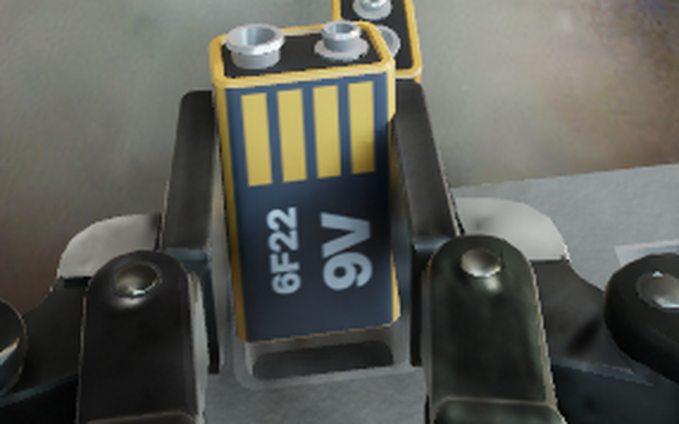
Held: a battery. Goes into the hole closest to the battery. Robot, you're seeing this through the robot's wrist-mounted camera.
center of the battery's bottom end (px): (313, 300)
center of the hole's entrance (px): (324, 320)
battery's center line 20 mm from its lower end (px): (307, 195)
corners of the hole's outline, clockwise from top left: (240, 280), (394, 262), (414, 363), (247, 382)
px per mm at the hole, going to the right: 6.0
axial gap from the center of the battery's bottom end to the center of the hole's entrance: 7 mm
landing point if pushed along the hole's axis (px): (313, 321)
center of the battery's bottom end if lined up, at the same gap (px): (323, 299)
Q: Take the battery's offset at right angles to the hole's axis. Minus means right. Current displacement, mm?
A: 2 mm
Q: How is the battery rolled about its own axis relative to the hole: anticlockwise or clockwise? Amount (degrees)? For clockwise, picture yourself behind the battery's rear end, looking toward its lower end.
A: anticlockwise, 2°
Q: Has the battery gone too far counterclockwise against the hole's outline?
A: Yes
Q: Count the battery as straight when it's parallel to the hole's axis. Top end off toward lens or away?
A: away
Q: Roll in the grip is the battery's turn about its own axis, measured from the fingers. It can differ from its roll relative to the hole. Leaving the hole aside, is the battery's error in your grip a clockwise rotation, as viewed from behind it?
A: No
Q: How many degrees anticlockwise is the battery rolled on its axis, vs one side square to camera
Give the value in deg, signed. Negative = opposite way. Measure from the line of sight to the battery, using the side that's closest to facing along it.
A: +6
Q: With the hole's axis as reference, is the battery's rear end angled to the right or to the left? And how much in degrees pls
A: left, 1°
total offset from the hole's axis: 2 mm
